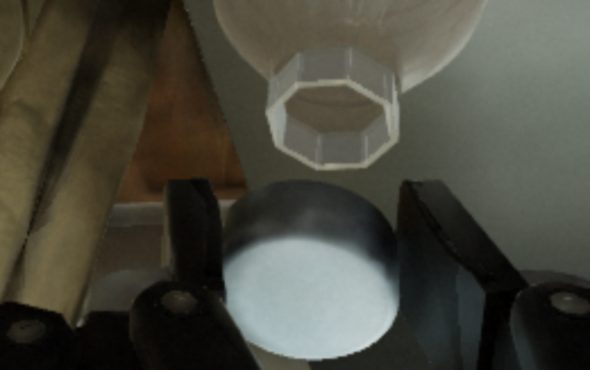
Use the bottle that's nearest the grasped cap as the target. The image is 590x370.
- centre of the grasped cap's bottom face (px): (305, 245)
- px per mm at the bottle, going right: 5.5
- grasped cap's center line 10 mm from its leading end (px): (302, 288)

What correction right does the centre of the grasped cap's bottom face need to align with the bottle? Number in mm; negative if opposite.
2.8

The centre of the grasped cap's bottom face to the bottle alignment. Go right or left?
right
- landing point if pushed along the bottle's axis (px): (315, 138)

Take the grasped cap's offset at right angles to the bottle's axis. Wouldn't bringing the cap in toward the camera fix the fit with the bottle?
Yes

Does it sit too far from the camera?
Yes.
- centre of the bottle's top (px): (331, 126)

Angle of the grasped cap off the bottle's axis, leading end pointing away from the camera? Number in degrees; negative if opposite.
7

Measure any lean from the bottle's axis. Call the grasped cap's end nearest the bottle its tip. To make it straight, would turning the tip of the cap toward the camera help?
Yes
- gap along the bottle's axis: 26.0 mm
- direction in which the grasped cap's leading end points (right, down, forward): [0.23, -0.55, 0.80]
